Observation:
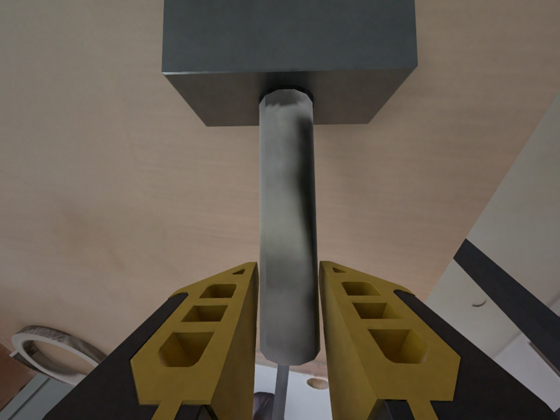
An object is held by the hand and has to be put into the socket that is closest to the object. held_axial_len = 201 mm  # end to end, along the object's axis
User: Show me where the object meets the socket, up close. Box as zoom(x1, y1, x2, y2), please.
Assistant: zoom(150, 0, 420, 270)
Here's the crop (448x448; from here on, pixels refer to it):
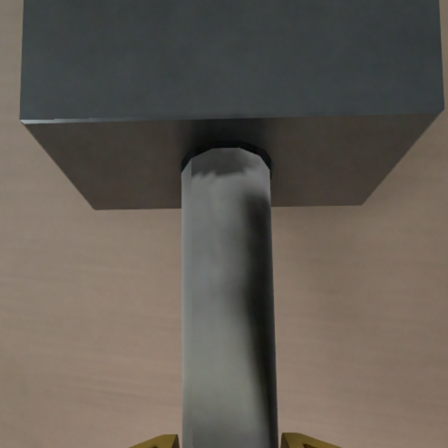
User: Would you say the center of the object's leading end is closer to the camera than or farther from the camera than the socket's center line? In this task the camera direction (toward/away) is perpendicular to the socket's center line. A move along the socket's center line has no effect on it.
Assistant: Farther
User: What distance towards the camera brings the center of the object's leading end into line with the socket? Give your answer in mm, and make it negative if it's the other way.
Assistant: 1.6
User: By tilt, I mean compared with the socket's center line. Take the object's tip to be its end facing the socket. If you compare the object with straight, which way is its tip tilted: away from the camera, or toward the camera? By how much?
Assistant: Away from the camera, 3 degrees
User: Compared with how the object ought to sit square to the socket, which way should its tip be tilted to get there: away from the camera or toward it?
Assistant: Toward it
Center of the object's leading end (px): [225, 178]
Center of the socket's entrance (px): [226, 173]
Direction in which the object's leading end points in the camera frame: [0.00, -0.99, 0.11]
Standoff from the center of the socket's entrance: 0.7 mm
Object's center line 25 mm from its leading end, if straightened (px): [226, 258]
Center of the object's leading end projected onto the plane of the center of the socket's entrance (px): [225, 176]
